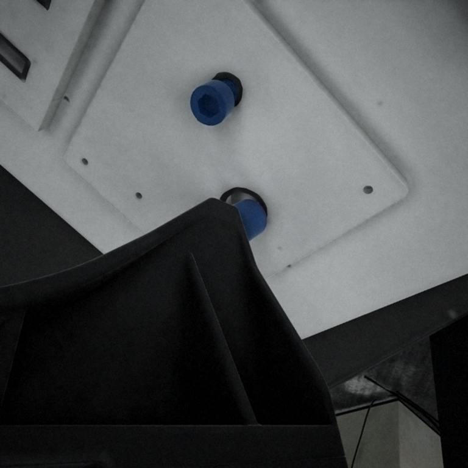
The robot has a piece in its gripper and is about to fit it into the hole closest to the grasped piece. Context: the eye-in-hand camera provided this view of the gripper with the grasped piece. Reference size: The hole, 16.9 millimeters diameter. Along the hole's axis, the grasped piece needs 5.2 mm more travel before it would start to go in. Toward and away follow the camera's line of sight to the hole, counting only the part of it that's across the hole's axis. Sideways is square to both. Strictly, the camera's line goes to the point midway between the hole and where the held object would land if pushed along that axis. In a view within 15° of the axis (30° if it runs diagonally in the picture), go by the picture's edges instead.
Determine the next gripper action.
Tilt the piece's back end 17 degrees to the right and 6 degrees away from the viewer, pivoting on its leading end. Shift the piece 4 mm to the left and 3 mm away from the viewer. Then push it straight in.
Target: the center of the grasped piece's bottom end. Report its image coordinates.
[250, 217]
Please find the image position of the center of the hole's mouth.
[243, 210]
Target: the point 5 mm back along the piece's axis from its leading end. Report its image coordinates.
[244, 220]
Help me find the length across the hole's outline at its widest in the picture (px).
39 px
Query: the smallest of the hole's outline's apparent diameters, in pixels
32 px
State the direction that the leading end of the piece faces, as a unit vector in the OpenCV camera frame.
[0.53, -0.32, 0.79]
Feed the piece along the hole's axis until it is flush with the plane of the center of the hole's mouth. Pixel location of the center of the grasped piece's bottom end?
[254, 211]
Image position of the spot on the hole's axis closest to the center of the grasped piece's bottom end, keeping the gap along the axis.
[239, 216]
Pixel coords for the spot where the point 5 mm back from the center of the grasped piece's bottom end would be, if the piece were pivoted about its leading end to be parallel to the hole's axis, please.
[246, 223]
